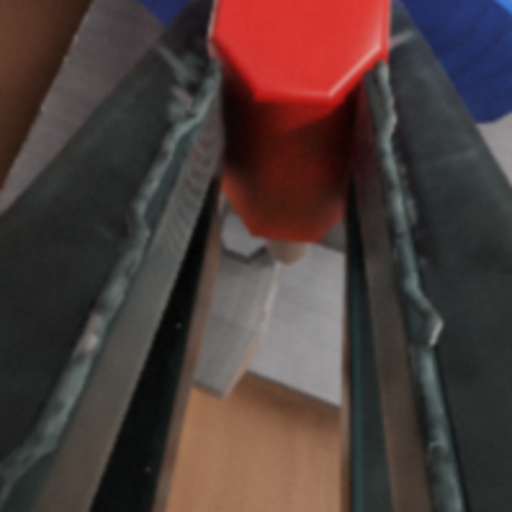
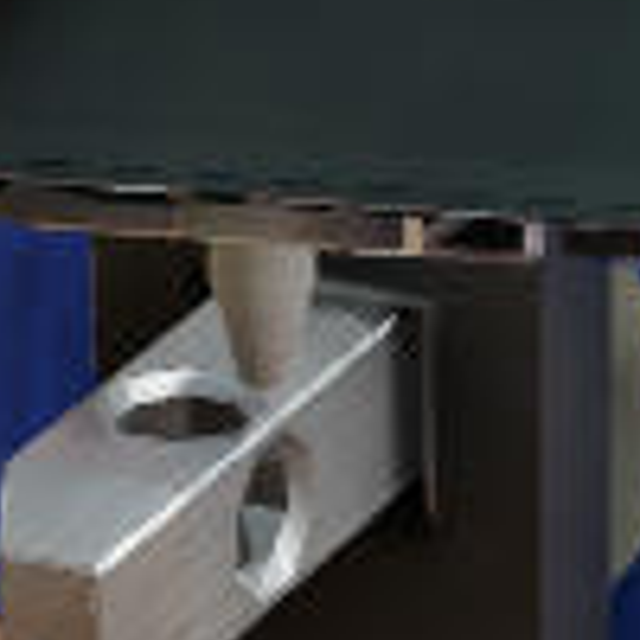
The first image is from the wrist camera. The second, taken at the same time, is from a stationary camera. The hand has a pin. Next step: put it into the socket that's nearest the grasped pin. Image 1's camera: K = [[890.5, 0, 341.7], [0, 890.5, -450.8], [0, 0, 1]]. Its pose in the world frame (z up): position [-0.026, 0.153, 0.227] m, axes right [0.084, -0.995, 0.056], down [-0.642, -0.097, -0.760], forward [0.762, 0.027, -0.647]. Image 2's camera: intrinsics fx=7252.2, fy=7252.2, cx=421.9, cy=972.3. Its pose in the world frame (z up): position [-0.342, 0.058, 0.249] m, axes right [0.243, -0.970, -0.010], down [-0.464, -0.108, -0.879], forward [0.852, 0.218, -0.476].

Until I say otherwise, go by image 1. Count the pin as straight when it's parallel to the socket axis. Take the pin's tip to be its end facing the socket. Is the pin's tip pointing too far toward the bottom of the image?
Yes
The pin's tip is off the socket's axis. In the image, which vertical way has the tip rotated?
Down
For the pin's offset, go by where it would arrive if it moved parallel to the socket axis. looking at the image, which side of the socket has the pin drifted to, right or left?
right
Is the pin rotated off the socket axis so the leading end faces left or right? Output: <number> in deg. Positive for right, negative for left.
-0.1
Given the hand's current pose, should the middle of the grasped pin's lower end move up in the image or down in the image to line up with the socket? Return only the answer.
up
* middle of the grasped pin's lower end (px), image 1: (287, 252)
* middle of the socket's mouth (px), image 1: (246, 216)
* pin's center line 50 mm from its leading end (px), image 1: (299, 45)
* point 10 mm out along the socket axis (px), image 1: (245, 193)
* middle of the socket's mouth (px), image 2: (182, 405)
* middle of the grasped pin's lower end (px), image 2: (262, 384)
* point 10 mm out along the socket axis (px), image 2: (177, 234)
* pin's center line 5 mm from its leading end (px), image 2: (262, 294)
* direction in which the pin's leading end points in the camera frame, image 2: [-0.01, 0.92, 0.39]
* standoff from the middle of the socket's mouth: 3.4 mm
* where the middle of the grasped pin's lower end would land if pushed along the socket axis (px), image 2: (264, 443)
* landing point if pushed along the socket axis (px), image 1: (286, 259)
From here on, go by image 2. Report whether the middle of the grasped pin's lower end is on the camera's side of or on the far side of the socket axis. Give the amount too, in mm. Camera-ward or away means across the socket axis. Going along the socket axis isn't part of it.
camera's side, 5.3 mm
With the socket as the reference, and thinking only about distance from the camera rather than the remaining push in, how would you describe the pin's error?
Closer to the camera than the target
